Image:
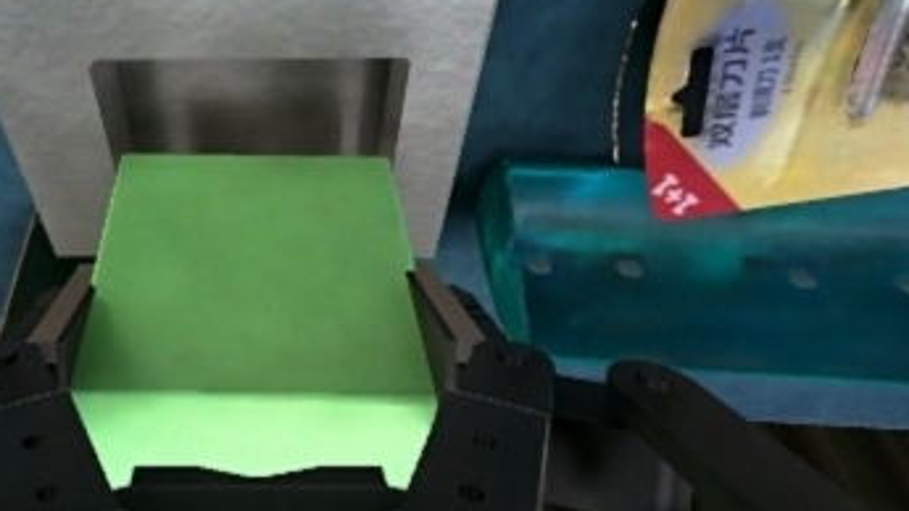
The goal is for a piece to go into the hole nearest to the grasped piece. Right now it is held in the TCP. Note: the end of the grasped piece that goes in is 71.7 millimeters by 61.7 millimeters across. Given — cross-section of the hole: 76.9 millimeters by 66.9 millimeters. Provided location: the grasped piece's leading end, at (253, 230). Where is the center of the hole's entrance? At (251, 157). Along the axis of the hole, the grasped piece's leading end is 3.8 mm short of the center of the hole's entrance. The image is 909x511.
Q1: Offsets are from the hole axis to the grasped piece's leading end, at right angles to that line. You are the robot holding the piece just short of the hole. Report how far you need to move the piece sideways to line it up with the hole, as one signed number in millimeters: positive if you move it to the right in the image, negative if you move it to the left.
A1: -1.4 mm
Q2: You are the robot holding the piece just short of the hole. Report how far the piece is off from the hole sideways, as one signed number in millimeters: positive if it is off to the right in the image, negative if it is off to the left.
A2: +1.4 mm
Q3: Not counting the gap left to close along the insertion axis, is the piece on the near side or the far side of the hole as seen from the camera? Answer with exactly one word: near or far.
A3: far
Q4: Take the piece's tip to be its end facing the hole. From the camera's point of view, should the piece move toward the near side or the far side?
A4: Toward the near side.
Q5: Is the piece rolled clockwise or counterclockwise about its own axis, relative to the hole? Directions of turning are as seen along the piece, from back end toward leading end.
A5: Clockwise
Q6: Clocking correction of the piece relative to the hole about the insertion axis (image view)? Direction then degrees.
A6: CCW 2 deg
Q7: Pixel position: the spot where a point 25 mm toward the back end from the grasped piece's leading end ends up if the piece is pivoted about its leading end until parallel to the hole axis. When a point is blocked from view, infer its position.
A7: (250, 307)
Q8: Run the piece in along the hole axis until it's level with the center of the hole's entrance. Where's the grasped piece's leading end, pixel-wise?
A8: (253, 219)
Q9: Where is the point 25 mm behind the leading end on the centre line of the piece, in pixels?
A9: (250, 303)
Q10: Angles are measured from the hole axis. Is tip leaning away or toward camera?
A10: away
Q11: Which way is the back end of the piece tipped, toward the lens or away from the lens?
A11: Toward the lens
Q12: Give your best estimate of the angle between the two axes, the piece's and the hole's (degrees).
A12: 5
